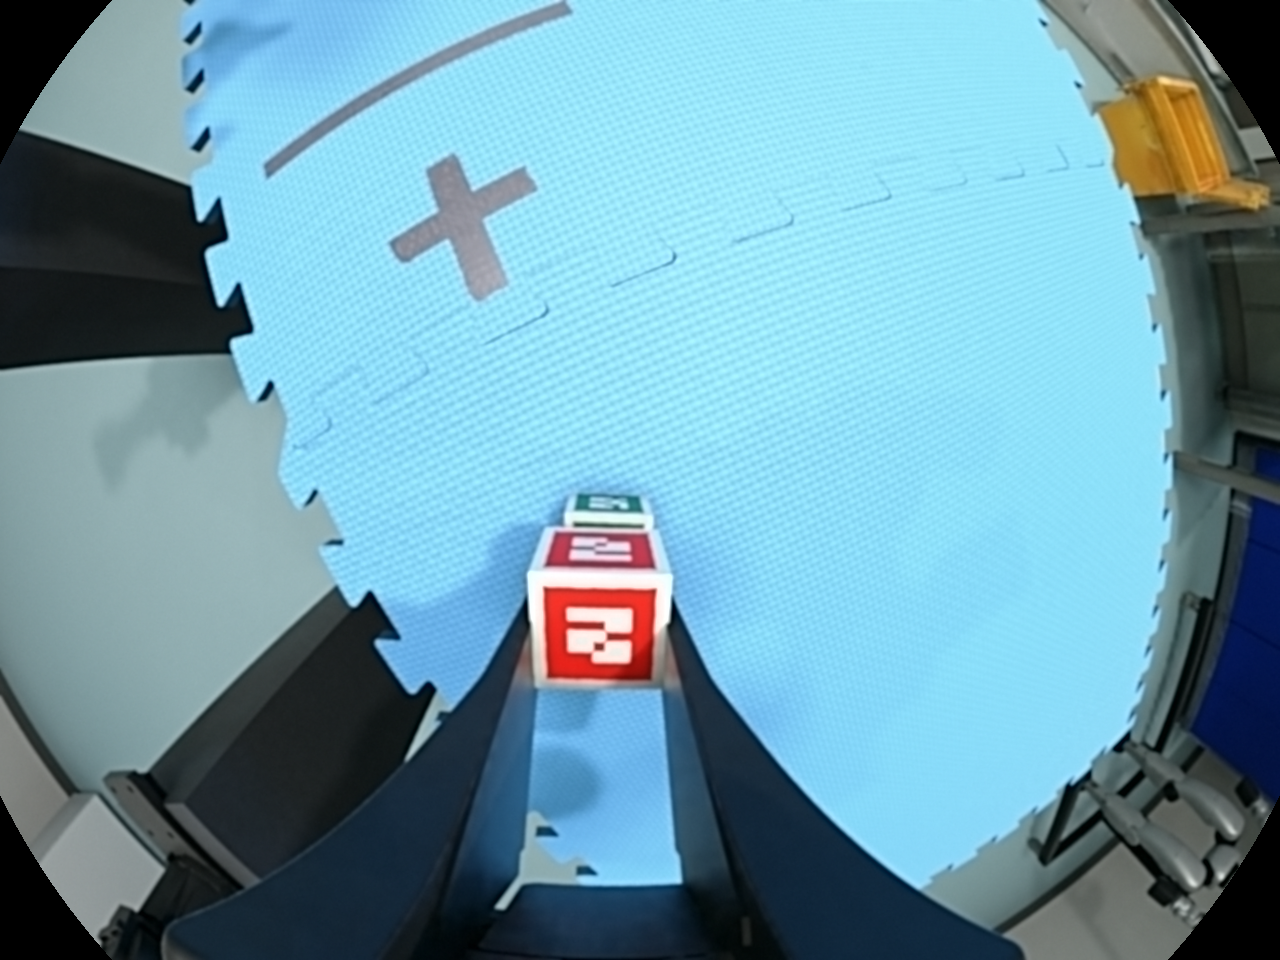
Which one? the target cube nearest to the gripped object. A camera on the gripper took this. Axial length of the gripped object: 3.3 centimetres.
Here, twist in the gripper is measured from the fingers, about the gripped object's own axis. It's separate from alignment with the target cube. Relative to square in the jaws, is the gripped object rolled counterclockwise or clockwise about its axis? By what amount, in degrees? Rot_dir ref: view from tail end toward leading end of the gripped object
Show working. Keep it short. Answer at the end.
Across its leading end, its midline runs from x=546, y=578 to x=655, y=580
Square in the fingers, that would run from x=546, y=578 to x=655, y=580
So it's rolled about 0°
Answer: 0°
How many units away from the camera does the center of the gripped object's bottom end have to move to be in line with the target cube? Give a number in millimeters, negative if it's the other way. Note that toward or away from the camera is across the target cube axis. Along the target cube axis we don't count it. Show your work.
Leading end at x=600, y=579, target cube at x=607, y=556
Gap along the axis ≈ 38.4 mm
Pushed straight on, it lands at x=601, y=537
Its miss has a component of 18.9 px towards the camera
Scale that way ≈ 2.49 px/mm
Offset = 18.9 / 2.49 = 7.6 mm
Answer: 7.6
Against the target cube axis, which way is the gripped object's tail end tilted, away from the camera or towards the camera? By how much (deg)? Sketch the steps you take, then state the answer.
Leading end at x=600, y=579
30 mm back along its center line: x=599, y=630
If it were straight, that would be at x=600, y=630
The difference has a component of 0.6 px away from the camera
At about 3.5 px/mm, that's 0.6 / 3.5 = 0.2 mm
Its tail end leans asin(0.2 / 30) = 0° that way
Answer: 0°
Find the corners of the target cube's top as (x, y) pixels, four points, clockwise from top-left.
x=564, y=512, x=653, y=515, x=648, y=596, x=563, y=593
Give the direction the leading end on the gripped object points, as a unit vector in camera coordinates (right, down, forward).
[-0.06, -0.23, 0.97]
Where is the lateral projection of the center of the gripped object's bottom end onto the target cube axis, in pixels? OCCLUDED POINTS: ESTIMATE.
x=608, y=602
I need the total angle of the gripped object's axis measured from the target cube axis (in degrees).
1
